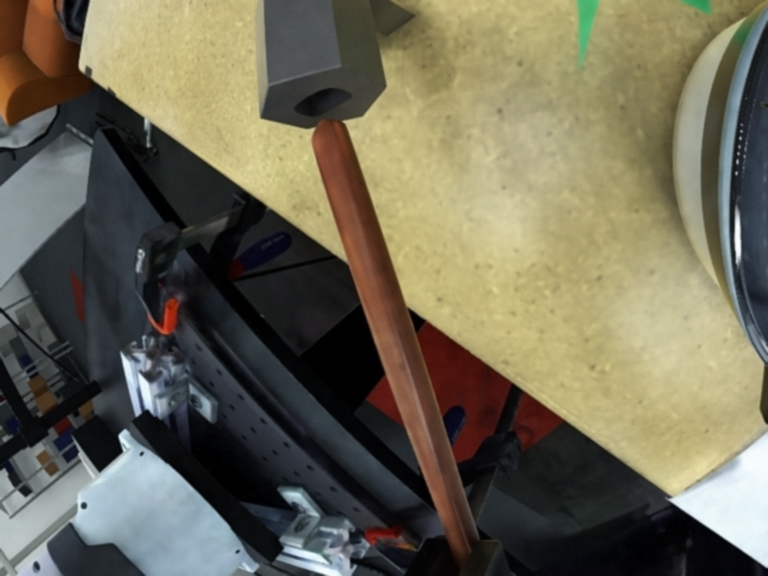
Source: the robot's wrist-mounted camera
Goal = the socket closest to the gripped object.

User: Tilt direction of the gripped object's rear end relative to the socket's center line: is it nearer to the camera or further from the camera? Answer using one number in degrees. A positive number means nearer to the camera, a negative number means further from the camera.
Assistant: 3.1
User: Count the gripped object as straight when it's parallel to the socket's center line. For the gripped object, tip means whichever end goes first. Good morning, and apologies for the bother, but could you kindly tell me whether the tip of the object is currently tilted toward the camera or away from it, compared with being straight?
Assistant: Away
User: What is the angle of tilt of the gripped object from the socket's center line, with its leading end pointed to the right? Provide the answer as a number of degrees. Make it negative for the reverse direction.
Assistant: -8.7
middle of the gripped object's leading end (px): (323, 120)
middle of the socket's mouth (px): (321, 102)
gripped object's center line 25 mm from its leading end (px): (349, 201)
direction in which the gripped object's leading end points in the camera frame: [-0.31, -0.95, 0.02]
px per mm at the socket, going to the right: 3.6
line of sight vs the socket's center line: 62.2 deg
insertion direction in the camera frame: [-0.16, -0.99, -0.02]
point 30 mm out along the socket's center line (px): (335, 202)
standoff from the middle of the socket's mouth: 5.9 mm
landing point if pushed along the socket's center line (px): (321, 102)
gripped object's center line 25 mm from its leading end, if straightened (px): (336, 205)
